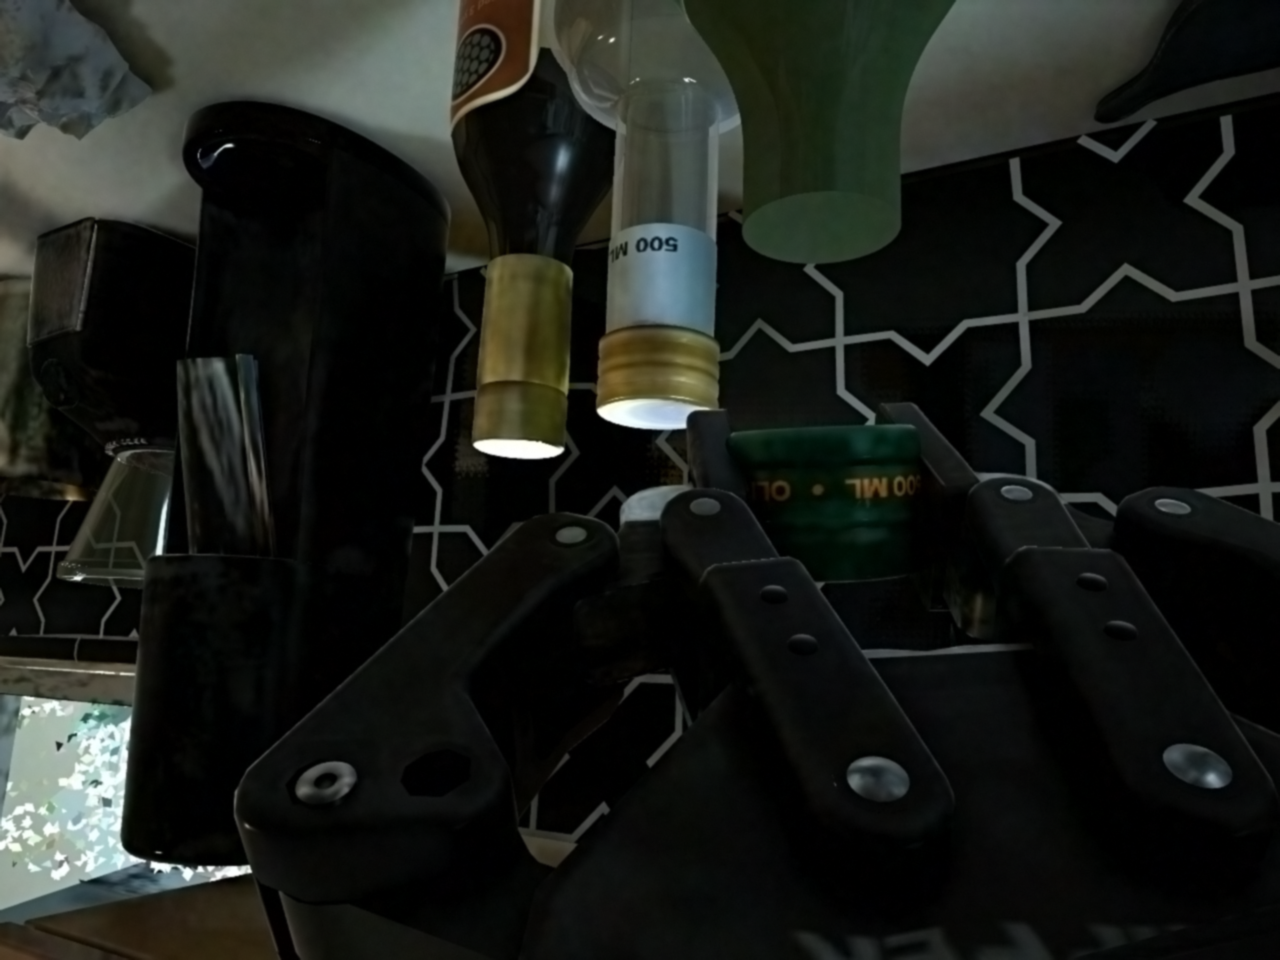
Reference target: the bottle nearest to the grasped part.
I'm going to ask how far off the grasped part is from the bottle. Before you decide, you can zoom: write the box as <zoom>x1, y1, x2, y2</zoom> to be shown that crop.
<zoom>500, 90, 1080, 670</zoom>
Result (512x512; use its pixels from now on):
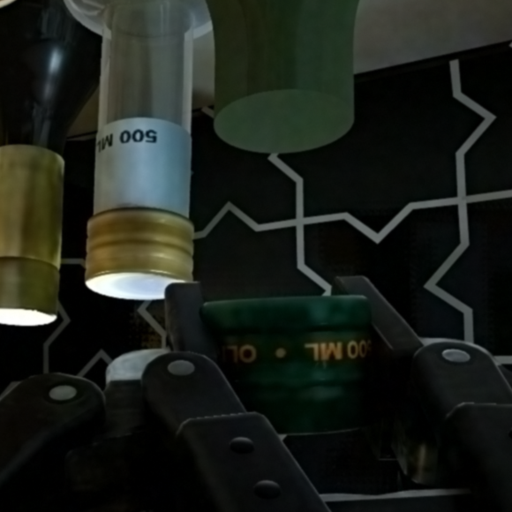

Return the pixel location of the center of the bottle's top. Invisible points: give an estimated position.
[282, 124]

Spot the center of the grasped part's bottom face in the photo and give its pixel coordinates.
[283, 299]

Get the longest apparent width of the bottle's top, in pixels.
142

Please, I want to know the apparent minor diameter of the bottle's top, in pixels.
63

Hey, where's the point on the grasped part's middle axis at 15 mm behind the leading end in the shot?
[285, 380]

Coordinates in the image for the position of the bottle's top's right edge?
[355, 120]

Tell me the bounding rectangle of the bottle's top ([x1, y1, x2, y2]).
[213, 89, 354, 153]

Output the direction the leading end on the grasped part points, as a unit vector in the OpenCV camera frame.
[-0.04, -1.00, -0.02]

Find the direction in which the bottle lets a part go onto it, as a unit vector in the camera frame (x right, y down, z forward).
[0.04, -0.98, 0.19]

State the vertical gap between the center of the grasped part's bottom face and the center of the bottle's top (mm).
31.2

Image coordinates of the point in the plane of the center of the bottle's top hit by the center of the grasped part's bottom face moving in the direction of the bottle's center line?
[283, 142]

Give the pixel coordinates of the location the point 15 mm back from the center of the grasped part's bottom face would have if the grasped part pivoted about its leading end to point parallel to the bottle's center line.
[283, 379]

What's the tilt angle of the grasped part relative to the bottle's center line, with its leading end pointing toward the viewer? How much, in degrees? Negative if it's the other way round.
+13

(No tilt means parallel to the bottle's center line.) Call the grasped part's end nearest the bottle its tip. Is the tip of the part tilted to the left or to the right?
The tip is tilted to the left.

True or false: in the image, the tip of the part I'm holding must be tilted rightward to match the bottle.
True

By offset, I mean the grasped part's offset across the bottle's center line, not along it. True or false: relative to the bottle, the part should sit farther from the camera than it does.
False
